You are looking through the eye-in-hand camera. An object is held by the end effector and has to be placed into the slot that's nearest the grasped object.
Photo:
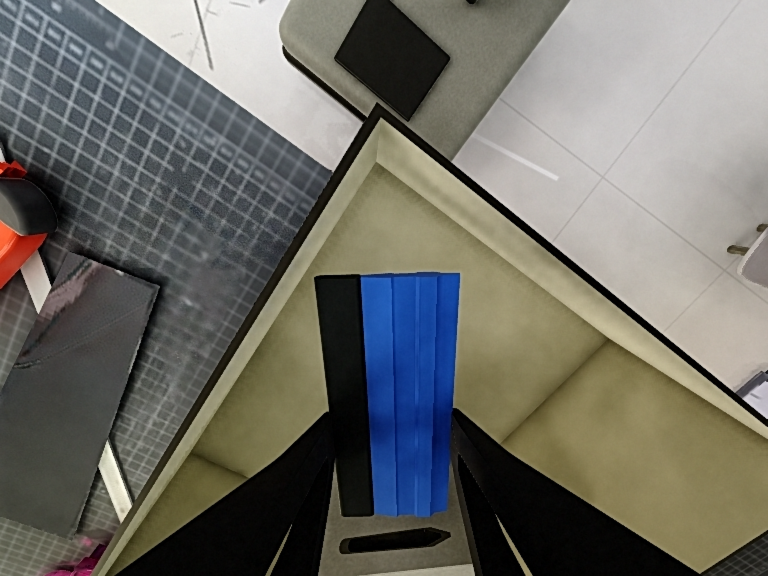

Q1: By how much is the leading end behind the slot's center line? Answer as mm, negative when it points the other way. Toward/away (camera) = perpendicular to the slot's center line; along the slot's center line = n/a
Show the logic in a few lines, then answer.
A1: Leading end at [393, 510], slot at [394, 540]
Gap along the axis ≈ 32.6 mm
Pushed straight in, it lands at [405, 561]
Its miss has a component of 23.5 px toward the viewer
Scale that way ≈ 2.56 px/mm
Offset = 23.5 / 2.56 = 9.2 mm
So: -9.2
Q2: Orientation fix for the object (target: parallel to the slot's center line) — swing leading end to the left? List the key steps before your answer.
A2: Leading end at [393, 510]
50 mm back along its center line: [390, 408]
If it were straight, that would be at [370, 410]
The difference has a component of 19.8 px to the right
At about 2.92 px/mm, that's 19.8 / 2.92 = 6.8 mm
Its rear end leans asin(6.8 / 50) = 8° that way, so its leading end points to the left
So: No
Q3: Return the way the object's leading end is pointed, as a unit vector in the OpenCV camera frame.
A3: [0.03, 0.95, 0.32]
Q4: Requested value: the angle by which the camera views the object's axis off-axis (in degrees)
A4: 34
